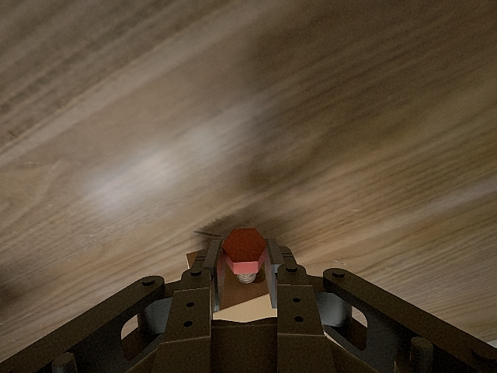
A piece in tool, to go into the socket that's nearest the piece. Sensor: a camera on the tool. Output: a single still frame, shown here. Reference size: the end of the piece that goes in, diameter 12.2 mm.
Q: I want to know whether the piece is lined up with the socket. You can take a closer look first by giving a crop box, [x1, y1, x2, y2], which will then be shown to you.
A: [210, 210, 320, 320]
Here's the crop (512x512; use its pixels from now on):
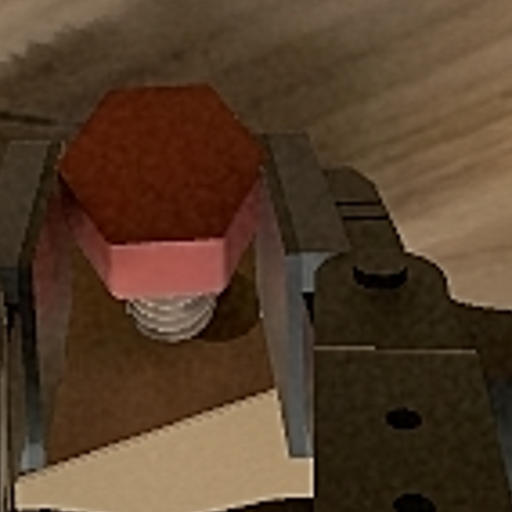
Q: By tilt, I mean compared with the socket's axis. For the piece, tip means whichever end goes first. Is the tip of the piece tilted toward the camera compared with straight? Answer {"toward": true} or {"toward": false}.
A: {"toward": false}
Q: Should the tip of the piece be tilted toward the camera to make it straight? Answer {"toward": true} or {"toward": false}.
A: {"toward": true}
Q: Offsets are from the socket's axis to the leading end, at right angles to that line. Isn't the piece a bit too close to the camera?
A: Yes
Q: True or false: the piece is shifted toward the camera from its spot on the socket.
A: True
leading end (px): [170, 301]
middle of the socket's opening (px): [216, 304]
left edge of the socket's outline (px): [169, 305]
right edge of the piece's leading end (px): [215, 300]
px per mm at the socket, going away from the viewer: 5.6
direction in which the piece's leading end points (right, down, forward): [0.03, 0.72, 0.69]
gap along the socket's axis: 3.8 mm
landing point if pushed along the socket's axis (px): [171, 321]
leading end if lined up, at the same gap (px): [216, 284]
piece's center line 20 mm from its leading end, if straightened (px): [166, 191]
